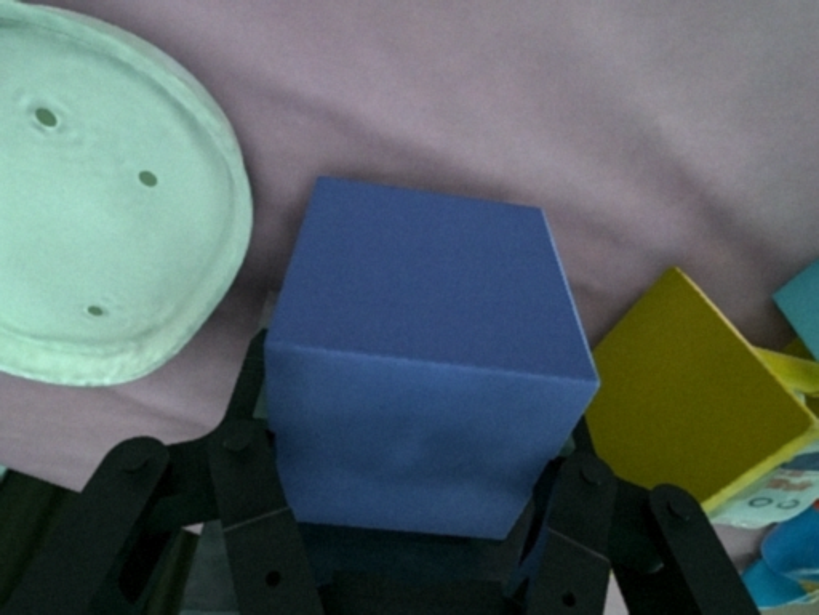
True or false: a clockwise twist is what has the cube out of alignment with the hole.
True
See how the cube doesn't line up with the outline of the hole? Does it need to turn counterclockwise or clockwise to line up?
counterclockwise
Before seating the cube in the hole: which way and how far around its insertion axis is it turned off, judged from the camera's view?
clockwise 2°
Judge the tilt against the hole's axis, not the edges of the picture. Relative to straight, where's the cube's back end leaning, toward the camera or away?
It's leaning away from the camera.
